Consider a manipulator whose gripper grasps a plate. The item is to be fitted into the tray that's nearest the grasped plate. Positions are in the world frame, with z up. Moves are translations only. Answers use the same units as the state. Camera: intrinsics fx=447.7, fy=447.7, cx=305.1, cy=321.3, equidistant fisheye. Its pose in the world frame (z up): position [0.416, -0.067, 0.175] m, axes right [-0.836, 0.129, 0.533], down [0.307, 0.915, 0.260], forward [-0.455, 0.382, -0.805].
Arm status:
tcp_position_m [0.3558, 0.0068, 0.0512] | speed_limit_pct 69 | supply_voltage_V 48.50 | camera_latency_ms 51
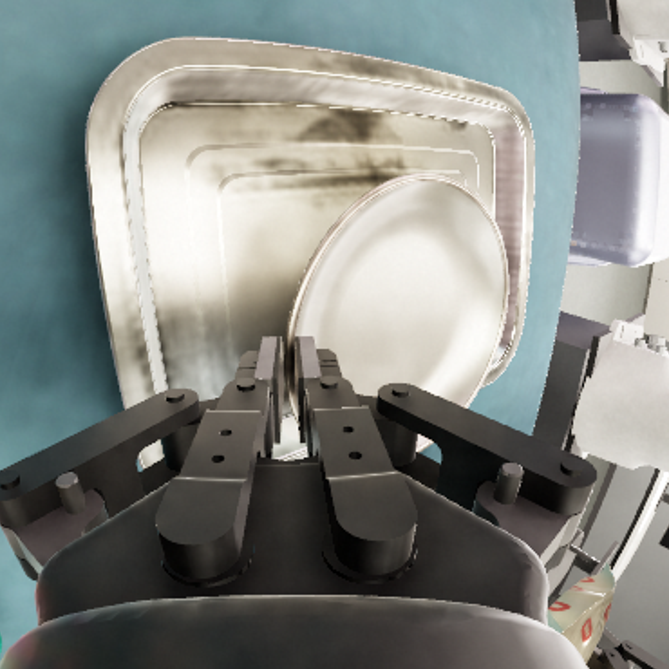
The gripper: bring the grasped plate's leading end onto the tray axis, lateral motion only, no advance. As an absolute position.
[0.3526, -0.0205, 0.0512]

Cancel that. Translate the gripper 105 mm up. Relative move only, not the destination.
[0.0000, 0.0000, 0.1050]
